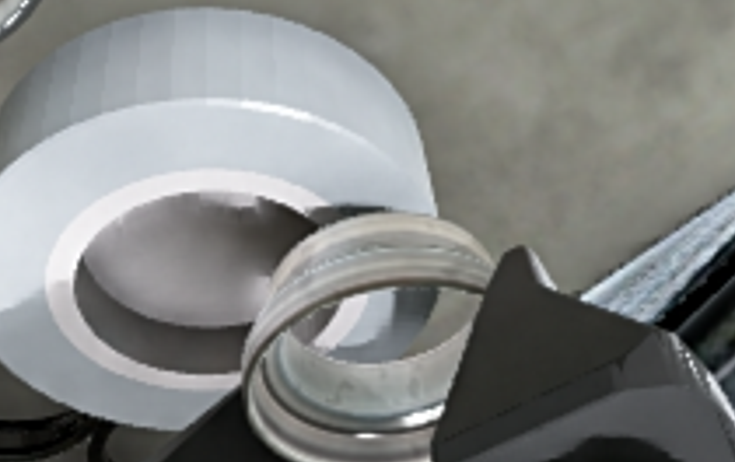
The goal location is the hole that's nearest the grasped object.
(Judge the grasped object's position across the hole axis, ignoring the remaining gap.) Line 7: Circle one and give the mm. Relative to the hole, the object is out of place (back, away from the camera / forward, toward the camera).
Forward, toward the camera, 6.7 mm
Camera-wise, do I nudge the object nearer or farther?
farther
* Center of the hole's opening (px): [213, 289]
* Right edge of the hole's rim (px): [345, 278]
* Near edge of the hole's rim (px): [199, 190]
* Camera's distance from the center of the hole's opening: 17.6 cm
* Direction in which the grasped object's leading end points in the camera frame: [-0.17, -0.64, 0.75]
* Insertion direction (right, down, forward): [-0.17, -0.65, 0.74]
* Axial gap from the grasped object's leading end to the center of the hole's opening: 10.5 mm
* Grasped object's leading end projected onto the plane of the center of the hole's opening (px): [375, 245]
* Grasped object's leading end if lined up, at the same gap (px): [213, 341]
